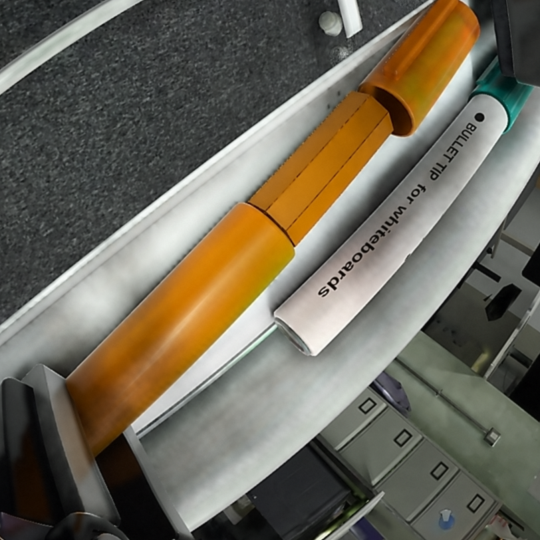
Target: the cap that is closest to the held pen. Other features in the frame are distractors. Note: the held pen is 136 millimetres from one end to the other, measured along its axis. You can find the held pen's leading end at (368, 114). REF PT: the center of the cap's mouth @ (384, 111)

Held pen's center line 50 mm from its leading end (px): (219, 279)
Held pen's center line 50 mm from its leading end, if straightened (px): (220, 280)

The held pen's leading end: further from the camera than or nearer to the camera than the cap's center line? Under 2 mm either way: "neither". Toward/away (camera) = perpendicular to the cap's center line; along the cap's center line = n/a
Further
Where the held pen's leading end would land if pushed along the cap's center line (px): (373, 108)

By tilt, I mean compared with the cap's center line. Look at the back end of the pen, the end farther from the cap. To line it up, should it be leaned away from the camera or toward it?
Away

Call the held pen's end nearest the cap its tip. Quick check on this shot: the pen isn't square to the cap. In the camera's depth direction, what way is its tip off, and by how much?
Away from the camera, 5°
